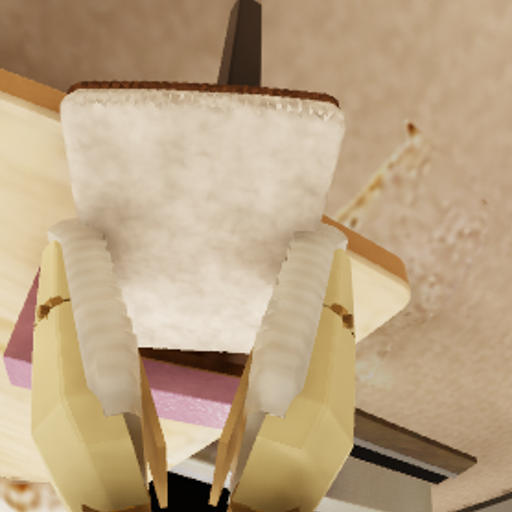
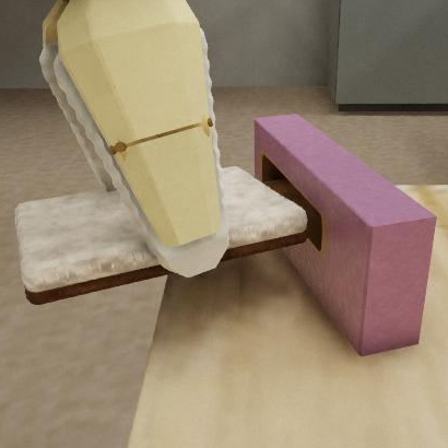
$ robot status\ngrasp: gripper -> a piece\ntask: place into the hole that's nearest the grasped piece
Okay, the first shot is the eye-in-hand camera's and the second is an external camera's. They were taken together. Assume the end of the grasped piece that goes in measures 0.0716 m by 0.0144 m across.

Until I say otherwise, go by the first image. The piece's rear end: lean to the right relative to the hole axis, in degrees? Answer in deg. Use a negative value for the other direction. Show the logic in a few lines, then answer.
Leading end at (191, 338)
50 mm back along its center line: (196, 249)
If it were straight, that would be at (216, 251)
The difference has a component of 20.2 px to the left
At about 3.15 px/mm, that's 20.2 / 3.15 = 6.4 mm
Its rear end leans asin(6.4 / 50) = 7° that way, so its leading end points to the right
So: -7

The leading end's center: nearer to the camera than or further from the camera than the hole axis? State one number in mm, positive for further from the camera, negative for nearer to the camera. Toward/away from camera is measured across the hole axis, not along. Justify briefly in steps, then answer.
The first image: leading end at (191, 338), hole at (188, 349)
The second image: leading end at (271, 199), hole at (288, 196)
Let g be the gap along the axis, d the offset away from the first image's camera, and s the offset to the right in the first image
s ≈ 0.0 mm
In the first image it looks 4.3 mm out along the axis: 0.55 g + 0.83 d = 4.3
In the second image it looks 7.4 mm out along the axis: 0.94 g + 0.17 d + 0.28 s = 7.4
Solving: g = 7.9 mm, d = 0.0 mm
So: 0.0

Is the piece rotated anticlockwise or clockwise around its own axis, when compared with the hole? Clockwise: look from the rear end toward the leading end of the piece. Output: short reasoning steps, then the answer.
Across its leading end, its midline runs from (106, 334) to (277, 342)
Matched to the hole, that would run from (107, 327) to (277, 349)
So it's rolled about 6° anticlockwise
So: anticlockwise
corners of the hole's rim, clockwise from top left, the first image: (105, 315), (276, 349), (274, 383), (95, 347)
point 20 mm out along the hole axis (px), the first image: (196, 320)
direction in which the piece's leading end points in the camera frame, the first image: [-0.01, 0.60, 0.80]
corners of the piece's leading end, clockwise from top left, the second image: (239, 165), (310, 208), (311, 240), (241, 191)
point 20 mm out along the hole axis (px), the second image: (245, 203)
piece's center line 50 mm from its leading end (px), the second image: (162, 220)
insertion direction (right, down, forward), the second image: [0.96, -0.13, 0.24]
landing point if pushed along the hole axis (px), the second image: (288, 196)
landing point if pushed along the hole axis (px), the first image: (188, 349)

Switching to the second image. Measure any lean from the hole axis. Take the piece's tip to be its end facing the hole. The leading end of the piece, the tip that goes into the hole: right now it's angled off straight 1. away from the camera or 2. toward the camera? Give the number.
1

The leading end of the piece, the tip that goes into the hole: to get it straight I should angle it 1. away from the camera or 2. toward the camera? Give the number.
2

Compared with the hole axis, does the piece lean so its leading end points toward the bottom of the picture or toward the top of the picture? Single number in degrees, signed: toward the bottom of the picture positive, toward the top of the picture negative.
-3

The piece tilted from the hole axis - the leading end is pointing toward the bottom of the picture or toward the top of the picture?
up
